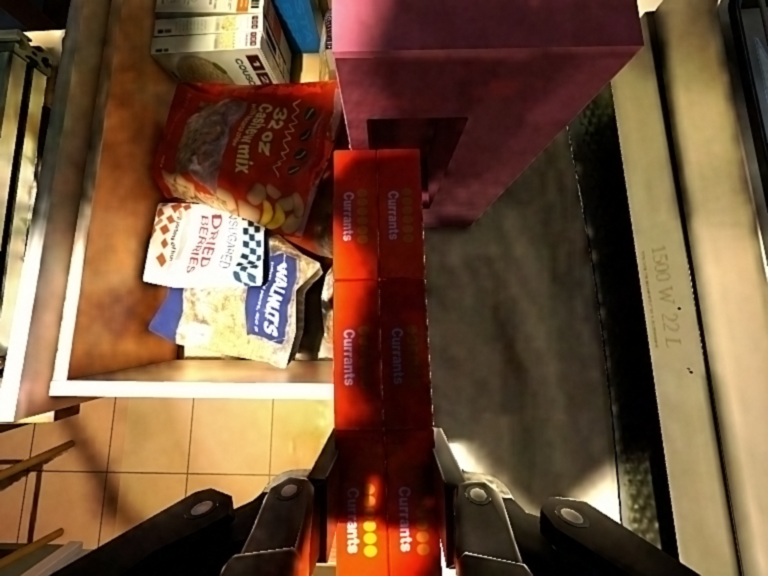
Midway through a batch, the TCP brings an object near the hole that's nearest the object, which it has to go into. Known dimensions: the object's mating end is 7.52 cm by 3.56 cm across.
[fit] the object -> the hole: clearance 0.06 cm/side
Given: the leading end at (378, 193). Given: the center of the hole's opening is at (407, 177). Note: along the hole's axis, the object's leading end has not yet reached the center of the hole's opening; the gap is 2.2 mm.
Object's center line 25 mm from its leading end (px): (379, 237)
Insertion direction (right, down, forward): [-0.03, -0.99, 0.11]
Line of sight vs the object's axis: 62°
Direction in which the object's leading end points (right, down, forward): [-0.03, -0.99, 0.12]
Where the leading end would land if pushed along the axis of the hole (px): (378, 190)
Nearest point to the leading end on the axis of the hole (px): (407, 181)
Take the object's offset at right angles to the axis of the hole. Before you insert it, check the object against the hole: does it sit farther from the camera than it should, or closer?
Farther
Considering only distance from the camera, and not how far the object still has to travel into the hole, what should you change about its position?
Move it closer to the camera
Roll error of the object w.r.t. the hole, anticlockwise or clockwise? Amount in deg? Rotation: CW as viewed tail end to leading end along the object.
0°
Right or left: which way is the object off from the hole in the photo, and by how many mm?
Left, 15.5 mm
